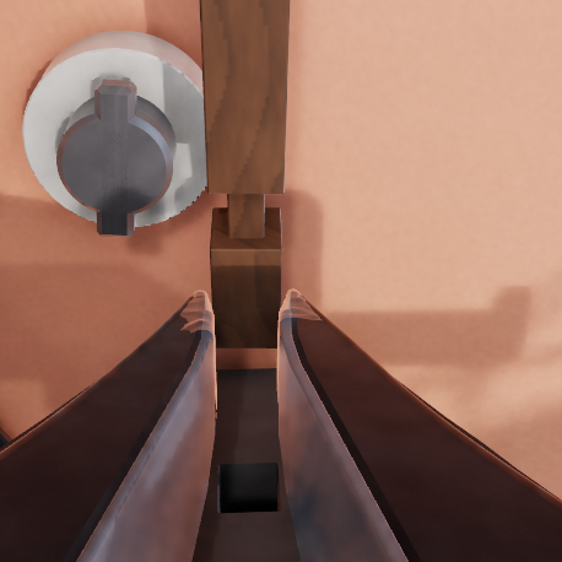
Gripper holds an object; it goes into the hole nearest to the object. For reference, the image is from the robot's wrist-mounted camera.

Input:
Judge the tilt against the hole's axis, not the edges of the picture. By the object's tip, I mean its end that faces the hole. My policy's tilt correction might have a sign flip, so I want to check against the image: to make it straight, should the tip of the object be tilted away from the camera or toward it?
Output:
The tip should be tilted toward the camera.

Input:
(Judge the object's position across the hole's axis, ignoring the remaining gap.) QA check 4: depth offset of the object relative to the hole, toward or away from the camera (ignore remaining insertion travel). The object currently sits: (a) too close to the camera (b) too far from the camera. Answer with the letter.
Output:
b
